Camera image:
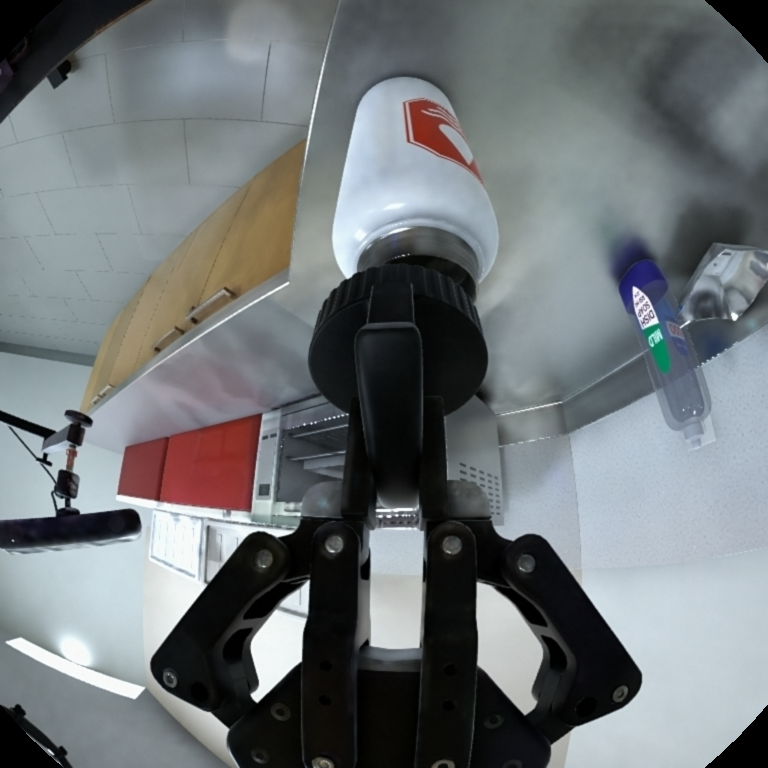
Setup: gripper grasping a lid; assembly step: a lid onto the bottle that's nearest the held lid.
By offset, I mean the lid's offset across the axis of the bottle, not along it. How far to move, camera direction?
6.2 mm away from the camera.

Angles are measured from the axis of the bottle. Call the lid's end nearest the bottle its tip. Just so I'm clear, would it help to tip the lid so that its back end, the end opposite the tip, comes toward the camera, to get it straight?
No

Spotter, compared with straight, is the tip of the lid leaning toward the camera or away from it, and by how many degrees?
Away from the camera, 18°

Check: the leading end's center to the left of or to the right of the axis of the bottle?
Left

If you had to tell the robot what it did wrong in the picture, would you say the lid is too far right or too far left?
I'd say it's too far left.
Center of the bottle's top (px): (419, 296)
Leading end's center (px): (398, 337)
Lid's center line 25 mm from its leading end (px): (398, 379)
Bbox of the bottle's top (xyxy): [360, 253, 480, 329]
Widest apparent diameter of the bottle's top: 120 px
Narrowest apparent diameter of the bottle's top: 76 px
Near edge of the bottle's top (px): (419, 252)
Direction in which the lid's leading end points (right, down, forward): [0.03, -0.72, 0.69]
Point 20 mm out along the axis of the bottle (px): (421, 331)
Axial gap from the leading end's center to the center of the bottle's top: 26.6 mm
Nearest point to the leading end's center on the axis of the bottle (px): (422, 344)
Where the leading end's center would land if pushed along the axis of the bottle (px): (397, 289)
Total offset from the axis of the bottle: 11.8 mm
